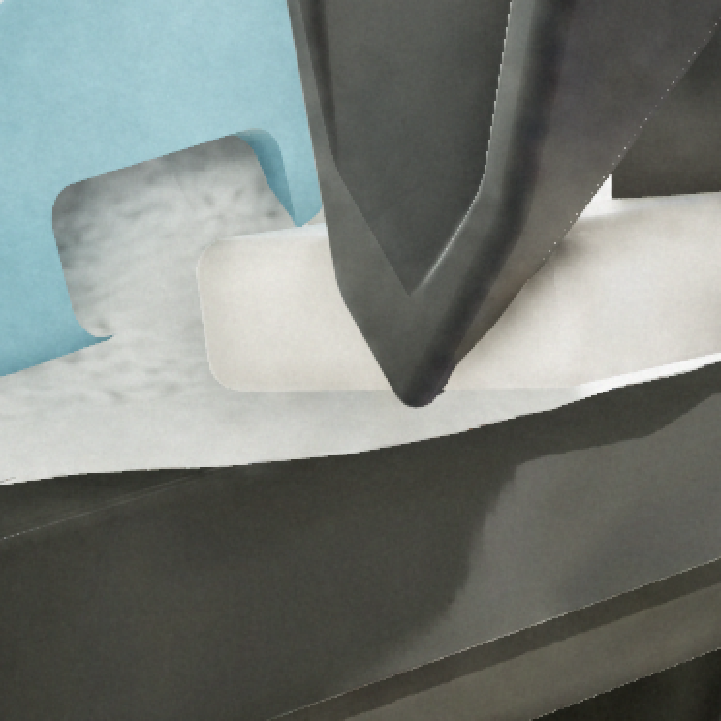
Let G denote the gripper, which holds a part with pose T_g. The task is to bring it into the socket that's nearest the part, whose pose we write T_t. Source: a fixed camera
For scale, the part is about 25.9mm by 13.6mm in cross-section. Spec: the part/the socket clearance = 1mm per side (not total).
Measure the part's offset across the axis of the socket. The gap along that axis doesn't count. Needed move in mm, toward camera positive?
1.1 mm
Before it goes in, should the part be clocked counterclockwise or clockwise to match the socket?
counterclockwise
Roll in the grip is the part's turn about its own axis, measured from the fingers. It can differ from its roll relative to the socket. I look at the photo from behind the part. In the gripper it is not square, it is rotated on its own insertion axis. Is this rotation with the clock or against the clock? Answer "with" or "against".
with
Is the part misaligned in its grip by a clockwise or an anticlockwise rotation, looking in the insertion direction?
Clockwise
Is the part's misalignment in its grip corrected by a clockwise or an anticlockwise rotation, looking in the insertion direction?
Anticlockwise
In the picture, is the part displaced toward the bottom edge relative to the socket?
Yes
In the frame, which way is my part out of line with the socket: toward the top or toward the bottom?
bottom
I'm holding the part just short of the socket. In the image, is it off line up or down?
down
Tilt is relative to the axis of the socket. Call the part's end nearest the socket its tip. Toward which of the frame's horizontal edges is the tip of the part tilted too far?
Toward the bottom edge
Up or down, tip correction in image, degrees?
Up 2°
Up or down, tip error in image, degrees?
Down 2°
